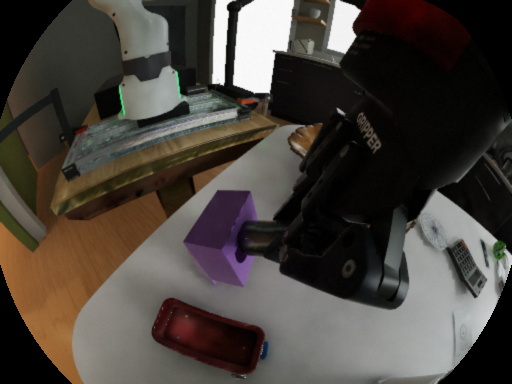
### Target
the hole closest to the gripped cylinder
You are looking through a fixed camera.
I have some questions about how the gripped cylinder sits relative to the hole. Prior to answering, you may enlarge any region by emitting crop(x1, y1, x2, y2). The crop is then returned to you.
crop(210, 190, 310, 290)
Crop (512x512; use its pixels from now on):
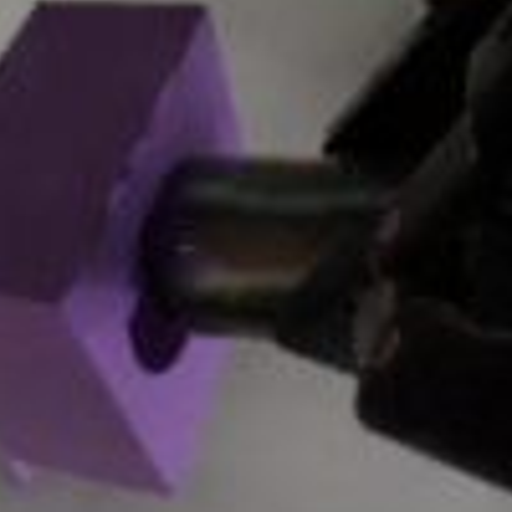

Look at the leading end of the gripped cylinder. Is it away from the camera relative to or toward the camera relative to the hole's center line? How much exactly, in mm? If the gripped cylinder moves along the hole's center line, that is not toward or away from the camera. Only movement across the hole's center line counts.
Can't tell exactly from this view: probably between 4.0 mm toward and 6.0 mm away. A closer look or another angle would help.

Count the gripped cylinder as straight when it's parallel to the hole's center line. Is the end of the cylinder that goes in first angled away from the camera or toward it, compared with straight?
away

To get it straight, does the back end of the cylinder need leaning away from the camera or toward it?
Away from the camera

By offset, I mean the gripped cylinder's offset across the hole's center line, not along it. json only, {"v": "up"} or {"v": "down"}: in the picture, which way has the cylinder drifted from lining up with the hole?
{"v": "up"}

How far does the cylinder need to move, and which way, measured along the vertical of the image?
7.1 mm toward the bottom

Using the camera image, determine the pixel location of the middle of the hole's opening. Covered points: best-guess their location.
[168, 281]

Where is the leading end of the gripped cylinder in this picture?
[191, 244]

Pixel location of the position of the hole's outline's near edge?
[128, 277]

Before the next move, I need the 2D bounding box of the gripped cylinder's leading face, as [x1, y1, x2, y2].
[144, 154, 230, 333]

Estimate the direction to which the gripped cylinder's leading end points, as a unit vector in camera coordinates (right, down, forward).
[-0.90, 0.05, 0.43]

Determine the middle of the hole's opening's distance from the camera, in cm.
16.9 cm

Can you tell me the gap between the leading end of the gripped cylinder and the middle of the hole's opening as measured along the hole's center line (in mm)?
2.7 mm

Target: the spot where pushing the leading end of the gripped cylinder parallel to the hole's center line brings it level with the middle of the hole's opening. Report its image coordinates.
[177, 242]

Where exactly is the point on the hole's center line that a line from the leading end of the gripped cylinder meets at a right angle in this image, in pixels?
[182, 282]

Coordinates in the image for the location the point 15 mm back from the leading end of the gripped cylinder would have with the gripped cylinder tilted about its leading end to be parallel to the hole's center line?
[271, 252]
